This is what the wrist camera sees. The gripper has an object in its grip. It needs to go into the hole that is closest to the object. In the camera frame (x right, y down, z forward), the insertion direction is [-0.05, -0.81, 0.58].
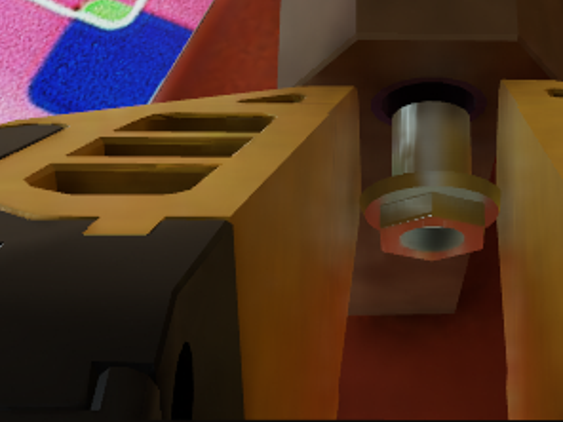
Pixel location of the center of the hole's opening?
[428, 105]

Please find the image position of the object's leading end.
[431, 119]

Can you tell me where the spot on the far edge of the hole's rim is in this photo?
[429, 126]

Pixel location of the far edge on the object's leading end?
[431, 136]

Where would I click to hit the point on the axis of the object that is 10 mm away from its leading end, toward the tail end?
[432, 211]

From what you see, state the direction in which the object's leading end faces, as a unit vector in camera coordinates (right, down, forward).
[-0.04, -0.82, 0.57]

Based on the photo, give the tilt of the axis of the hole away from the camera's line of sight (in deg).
62°

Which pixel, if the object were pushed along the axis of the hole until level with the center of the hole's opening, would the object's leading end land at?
[430, 93]

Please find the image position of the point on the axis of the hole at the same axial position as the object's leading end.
[429, 131]

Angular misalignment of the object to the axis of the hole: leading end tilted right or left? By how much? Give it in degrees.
right, 1°

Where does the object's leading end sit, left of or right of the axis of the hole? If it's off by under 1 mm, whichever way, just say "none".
none

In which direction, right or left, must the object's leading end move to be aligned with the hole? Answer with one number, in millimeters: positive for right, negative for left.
-0.2

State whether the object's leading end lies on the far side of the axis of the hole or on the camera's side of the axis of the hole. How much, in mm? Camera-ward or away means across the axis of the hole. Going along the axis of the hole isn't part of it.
camera's side, 2.7 mm

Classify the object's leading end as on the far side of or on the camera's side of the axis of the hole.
camera's side

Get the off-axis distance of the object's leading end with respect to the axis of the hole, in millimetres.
2.7 mm
